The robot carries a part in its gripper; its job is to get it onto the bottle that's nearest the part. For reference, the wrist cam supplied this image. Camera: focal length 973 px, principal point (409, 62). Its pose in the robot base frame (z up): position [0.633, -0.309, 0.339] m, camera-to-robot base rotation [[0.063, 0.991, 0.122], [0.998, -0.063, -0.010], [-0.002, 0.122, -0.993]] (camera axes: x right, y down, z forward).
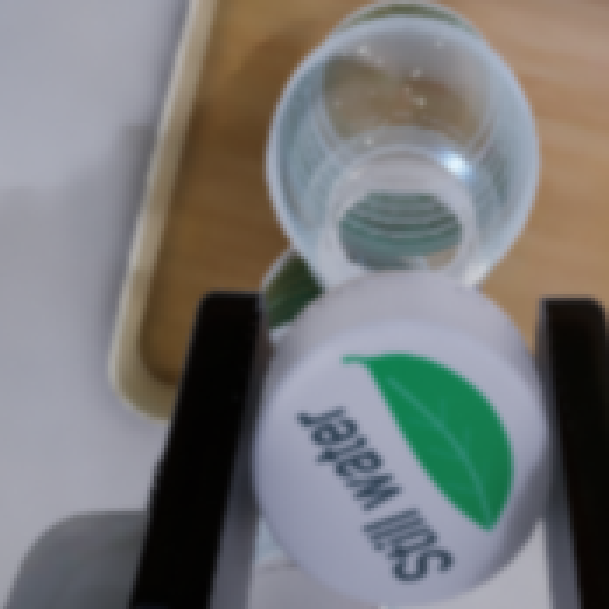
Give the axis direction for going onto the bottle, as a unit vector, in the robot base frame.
[0.00, 0.00, -1.00]

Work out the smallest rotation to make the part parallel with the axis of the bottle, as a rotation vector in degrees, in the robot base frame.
[0, 1, 0]

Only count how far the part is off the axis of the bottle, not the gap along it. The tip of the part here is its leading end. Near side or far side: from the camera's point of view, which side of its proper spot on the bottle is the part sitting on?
Far side

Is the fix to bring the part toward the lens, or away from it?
Toward the lens, 5.9 mm.

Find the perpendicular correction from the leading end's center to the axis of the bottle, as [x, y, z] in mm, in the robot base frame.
[-5.9, -0.5, 0.0]

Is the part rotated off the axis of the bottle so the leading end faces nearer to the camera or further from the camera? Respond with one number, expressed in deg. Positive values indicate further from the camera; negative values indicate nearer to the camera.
1
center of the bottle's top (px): (399, 256)
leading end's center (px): (402, 402)
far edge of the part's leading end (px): (399, 532)
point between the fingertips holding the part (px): (404, 342)
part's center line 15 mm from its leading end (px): (401, 467)
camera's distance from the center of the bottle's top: 15.5 cm
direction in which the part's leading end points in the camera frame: [0.00, -0.10, 0.99]
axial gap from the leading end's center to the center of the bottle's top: 36.8 mm
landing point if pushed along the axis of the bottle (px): (404, 292)
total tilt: 1°
